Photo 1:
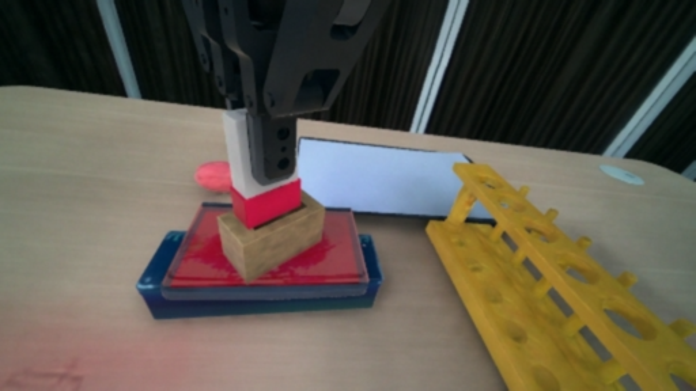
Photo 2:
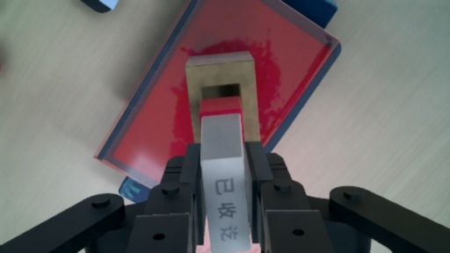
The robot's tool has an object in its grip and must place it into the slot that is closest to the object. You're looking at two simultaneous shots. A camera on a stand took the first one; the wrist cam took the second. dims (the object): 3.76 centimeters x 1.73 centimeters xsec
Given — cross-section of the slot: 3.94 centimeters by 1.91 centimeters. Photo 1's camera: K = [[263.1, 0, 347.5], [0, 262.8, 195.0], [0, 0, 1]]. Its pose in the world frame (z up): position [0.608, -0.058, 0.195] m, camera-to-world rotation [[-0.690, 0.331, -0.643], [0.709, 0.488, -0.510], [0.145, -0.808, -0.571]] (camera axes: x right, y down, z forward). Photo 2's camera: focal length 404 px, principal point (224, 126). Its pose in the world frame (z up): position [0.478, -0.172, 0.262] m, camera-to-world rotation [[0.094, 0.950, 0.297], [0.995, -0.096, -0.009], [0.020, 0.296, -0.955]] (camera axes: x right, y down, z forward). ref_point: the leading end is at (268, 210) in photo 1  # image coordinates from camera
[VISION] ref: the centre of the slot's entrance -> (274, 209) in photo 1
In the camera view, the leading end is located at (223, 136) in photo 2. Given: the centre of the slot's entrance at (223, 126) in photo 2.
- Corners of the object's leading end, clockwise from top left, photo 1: (233, 214), (285, 193), (301, 205), (248, 230)
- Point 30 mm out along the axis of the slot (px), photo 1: (274, 170)
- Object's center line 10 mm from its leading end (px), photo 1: (268, 197)
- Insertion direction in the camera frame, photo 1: [-0.15, 0.81, 0.57]
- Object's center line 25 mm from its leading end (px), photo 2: (224, 157)
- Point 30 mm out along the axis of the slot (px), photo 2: (224, 149)
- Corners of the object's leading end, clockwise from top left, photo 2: (201, 99), (239, 95), (245, 171), (209, 174)
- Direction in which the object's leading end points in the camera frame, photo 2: [-0.02, -0.33, 0.95]
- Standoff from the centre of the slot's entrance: 1.7 mm
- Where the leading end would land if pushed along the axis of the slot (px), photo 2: (223, 135)
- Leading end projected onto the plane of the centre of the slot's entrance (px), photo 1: (269, 212)
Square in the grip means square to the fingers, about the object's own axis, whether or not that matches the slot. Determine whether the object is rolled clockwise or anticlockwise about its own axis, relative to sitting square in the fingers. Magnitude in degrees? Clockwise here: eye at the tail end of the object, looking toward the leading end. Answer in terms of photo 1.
Anticlockwise, 4°
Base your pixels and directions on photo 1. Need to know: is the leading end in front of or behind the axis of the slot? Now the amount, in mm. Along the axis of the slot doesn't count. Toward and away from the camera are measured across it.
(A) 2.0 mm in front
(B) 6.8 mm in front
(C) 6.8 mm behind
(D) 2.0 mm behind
A
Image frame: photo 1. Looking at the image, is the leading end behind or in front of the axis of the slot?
In front
